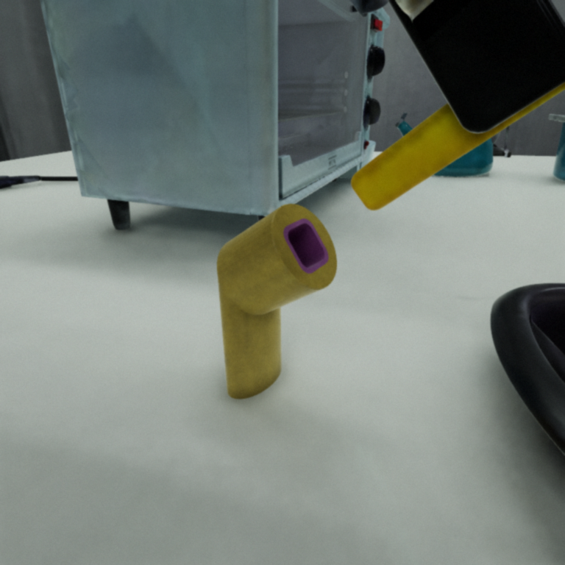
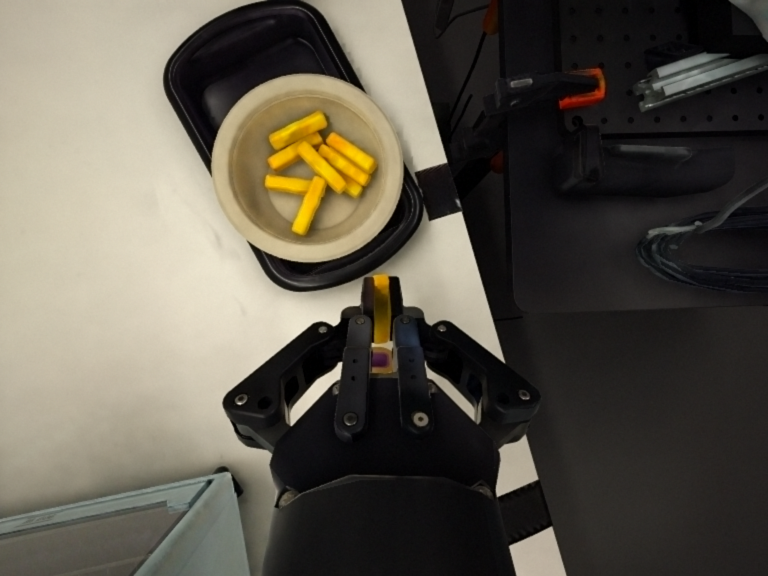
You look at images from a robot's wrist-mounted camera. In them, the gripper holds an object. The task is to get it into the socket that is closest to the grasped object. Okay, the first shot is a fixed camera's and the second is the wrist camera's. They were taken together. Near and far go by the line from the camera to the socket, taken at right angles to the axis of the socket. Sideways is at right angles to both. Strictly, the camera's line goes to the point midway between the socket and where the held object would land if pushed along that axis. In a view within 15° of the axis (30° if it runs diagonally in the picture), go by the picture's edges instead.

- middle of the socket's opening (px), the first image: (307, 245)
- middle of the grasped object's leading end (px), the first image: (363, 193)
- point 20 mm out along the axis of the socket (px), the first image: (356, 218)
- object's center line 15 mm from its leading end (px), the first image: (408, 161)
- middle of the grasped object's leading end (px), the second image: (379, 339)
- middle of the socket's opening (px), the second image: (377, 360)
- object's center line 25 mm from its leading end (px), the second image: (380, 313)
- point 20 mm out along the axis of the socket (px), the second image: (378, 340)
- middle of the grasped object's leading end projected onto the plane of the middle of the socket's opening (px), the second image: (378, 365)
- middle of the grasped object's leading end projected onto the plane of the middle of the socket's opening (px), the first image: (298, 231)
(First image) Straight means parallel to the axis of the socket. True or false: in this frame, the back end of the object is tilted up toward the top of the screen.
True
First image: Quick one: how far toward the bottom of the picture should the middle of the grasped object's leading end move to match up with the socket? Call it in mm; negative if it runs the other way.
5
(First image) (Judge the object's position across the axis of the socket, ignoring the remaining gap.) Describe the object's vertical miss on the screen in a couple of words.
Too far up
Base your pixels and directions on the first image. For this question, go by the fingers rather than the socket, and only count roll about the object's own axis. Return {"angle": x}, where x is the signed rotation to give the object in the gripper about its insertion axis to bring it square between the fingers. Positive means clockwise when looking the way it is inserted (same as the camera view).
{"angle": 9}
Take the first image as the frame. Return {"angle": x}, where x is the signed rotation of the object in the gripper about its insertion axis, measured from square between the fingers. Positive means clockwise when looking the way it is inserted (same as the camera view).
{"angle": -9}
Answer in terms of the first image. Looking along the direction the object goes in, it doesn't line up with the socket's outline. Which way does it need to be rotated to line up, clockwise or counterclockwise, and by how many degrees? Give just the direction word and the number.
clockwise 7
